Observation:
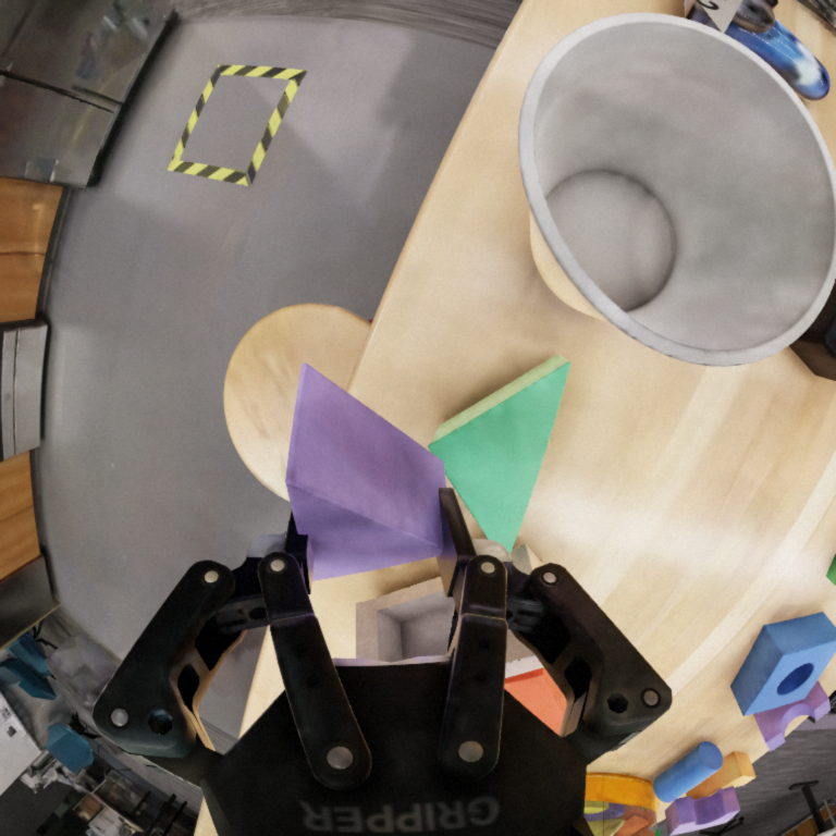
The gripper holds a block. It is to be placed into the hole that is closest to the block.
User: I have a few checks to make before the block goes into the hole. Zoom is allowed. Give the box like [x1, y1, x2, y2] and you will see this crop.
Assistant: [90, 230, 560, 700]
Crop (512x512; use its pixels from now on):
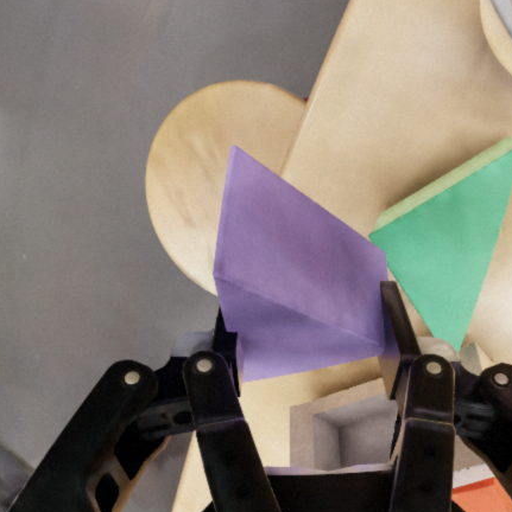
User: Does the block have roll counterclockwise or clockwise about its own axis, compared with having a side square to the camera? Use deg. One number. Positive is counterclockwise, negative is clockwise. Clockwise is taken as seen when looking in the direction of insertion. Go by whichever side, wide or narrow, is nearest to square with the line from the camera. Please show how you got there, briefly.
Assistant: Across its leading end, its midline runs from (308, 279) to (309, 371)
Square to the camera, that would run from (326, 279) to (290, 369)
So it's rolled about 29° counterclockwise
=> +29
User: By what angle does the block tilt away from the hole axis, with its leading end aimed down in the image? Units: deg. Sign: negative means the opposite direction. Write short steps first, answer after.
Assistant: Leading end at (308, 324)
50 mm back along its center line: (206, 281)
If it were straight, that would be at (216, 251)
The difference has a component of 30.1 px down in the image
At about 3.1 px/mm, that's 30.1 / 3.1 = 9.7 mm
Its tail end leans asin(9.7 / 50) = 11° that way, so its leading end points up in the image
=> -11
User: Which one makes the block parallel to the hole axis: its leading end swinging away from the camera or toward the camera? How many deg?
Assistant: Toward, 5°
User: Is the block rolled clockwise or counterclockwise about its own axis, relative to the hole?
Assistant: Clockwise
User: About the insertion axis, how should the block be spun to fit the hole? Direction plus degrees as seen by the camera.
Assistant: CCW 9°
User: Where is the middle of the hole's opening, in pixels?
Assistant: (375, 431)
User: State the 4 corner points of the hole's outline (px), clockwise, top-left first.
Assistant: (312, 414), (438, 373), (452, 447), (314, 481)
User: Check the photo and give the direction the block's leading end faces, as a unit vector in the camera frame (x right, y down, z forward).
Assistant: [0.57, 0.44, 0.69]
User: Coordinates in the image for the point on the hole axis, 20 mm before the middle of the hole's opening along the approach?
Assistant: (353, 420)
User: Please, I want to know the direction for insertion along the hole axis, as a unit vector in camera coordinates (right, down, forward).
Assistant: [0.53, 0.62, 0.58]
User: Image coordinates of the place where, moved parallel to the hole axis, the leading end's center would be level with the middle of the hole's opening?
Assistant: (399, 388)
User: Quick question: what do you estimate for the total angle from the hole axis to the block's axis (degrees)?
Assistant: 12°
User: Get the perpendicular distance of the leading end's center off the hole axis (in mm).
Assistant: 24.9 mm
